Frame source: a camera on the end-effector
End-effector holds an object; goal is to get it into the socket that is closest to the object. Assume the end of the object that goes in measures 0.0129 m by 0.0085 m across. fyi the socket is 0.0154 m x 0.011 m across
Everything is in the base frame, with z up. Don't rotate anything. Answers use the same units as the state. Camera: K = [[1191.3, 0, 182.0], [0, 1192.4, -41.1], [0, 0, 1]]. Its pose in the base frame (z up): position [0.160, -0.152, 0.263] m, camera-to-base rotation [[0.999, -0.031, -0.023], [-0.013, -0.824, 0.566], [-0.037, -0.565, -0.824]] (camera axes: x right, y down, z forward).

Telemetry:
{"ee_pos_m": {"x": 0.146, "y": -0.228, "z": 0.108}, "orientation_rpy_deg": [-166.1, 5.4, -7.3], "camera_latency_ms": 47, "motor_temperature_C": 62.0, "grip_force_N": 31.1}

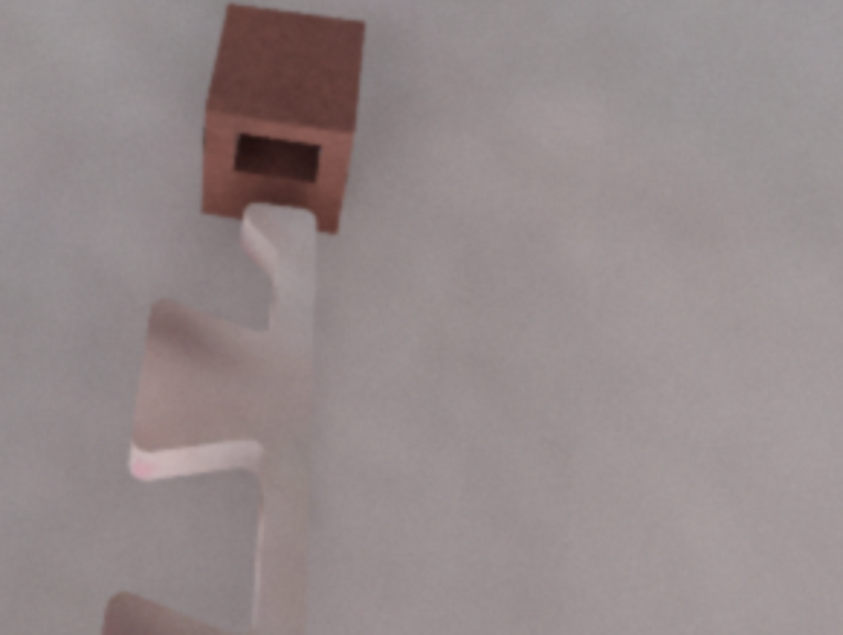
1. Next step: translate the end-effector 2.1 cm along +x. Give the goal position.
{"x": 0.167, "y": -0.228, "z": 0.108}
